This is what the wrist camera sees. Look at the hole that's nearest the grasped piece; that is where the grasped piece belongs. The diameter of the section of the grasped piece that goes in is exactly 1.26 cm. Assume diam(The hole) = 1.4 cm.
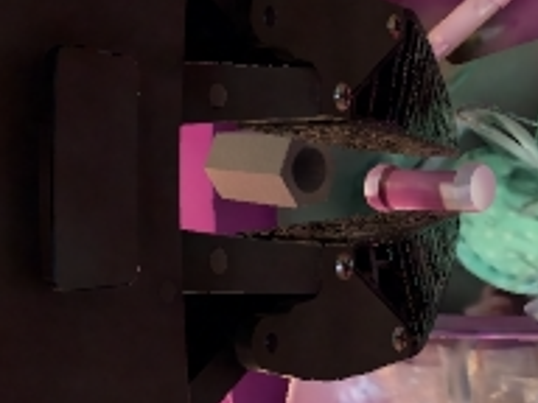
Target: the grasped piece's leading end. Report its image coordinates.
[379, 187]
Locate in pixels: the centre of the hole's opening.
[309, 169]
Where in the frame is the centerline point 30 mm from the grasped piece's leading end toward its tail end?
[466, 192]
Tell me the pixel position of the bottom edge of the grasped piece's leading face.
[378, 210]
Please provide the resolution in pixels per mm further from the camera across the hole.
2.4
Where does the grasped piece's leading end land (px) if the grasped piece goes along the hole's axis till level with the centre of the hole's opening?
[304, 180]
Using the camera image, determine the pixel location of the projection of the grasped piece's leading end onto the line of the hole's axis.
[384, 175]
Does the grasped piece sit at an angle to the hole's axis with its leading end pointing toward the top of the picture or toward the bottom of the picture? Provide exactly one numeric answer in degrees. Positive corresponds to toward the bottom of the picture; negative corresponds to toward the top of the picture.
0
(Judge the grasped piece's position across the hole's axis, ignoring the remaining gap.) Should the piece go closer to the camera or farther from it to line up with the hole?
Farther
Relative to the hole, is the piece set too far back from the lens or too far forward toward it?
Too far forward toward the lens, 2 mm.
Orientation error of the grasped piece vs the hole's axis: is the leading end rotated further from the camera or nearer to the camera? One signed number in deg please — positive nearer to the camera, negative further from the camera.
+1
